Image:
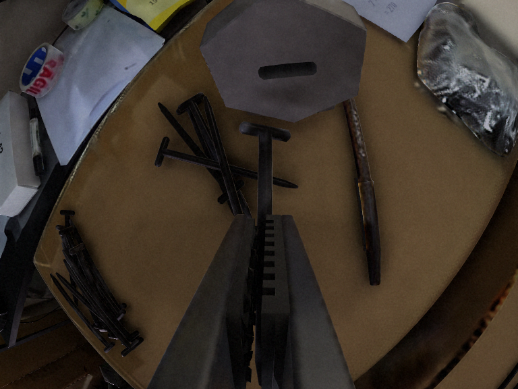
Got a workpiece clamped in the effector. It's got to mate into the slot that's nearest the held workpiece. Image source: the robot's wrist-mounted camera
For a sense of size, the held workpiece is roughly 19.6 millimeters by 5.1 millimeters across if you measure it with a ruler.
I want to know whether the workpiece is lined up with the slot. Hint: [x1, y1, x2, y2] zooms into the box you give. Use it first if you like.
[110, 0, 430, 320]
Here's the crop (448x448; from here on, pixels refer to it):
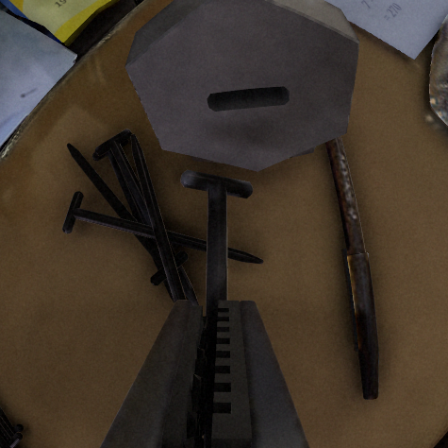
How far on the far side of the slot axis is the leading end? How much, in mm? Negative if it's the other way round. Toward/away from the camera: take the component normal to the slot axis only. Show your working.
Leading end at (217, 177), slot at (248, 98)
Gap along the axis ≈ 14.0 mm
Pushed straight in, it lands at (217, 139)
Its miss has a component of 39.8 px further from the camera
Scale that way ≈ 2.58 px/mm
Offset = 39.8 / 2.58 = 15.4 mm
Answer: 15.4
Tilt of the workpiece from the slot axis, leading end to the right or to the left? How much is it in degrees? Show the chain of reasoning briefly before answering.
Leading end at (217, 177)
30 mm back along its center line: (216, 283)
If it were straight, that would be at (217, 282)
The difference has a component of 1.3 px to the left
At about 4.31 px/mm, that's 1.3 / 4.31 = 0.3 mm
Its back end leans asin(0.3 / 30) = 1° that way, so its leading end points to the right
Answer: 1° right
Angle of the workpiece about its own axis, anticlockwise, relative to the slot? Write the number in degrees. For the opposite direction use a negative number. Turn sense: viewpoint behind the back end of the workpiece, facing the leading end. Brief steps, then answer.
Across its leading end, its midline runs from (181, 170) to (251, 184)
Matched to the slot, that would run from (182, 180) to (253, 174)
So it's rolled about 27° clockwise
Answer: -27
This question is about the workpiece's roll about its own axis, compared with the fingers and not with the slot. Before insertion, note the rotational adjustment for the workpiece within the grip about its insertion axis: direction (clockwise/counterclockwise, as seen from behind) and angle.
Counterclockwise, 19°
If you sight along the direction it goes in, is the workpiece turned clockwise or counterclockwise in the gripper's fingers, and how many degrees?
Clockwise, 19 degrees
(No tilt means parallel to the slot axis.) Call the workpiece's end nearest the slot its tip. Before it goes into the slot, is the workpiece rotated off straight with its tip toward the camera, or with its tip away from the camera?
It's rotated with its tip toward the camera.
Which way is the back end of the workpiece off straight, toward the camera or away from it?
Away from the camera, by 2°.
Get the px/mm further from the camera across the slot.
2.9
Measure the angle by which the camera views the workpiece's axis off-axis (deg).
54
